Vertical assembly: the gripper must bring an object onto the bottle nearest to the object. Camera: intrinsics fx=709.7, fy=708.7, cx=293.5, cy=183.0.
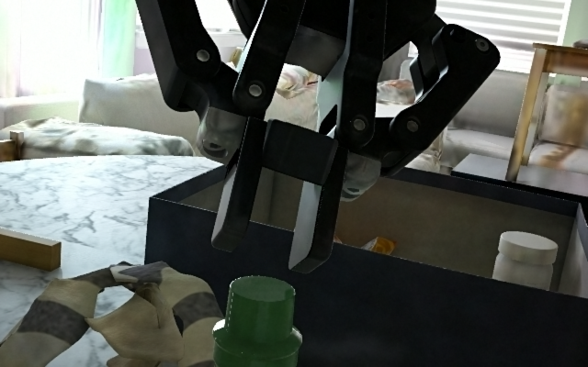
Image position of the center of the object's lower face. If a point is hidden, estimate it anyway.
(289, 175)
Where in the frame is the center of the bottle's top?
(262, 288)
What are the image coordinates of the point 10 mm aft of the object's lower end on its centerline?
(299, 144)
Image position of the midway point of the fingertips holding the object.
(268, 252)
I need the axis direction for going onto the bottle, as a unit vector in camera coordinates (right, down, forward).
[-0.12, 0.96, 0.24]
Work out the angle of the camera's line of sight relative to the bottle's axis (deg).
67
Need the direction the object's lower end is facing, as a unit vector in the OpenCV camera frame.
[-0.32, 0.95, 0.02]
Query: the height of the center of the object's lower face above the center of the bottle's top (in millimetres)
33.8
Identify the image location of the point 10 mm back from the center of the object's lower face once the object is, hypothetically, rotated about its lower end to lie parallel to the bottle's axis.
(293, 143)
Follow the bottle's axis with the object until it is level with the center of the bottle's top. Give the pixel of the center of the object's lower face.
(277, 277)
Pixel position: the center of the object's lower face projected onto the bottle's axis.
(274, 181)
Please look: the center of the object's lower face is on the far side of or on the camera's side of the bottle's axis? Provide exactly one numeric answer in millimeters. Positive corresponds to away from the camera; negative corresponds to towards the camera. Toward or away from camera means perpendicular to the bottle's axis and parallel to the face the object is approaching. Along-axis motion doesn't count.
10.0
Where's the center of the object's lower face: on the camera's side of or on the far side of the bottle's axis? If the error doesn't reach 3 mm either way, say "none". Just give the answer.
far side
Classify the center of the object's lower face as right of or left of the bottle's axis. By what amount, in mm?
4.1 mm right
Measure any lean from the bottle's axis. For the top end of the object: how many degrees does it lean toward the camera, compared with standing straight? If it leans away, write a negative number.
-12°
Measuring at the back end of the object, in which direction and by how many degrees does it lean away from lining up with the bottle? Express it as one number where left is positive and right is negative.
-12°
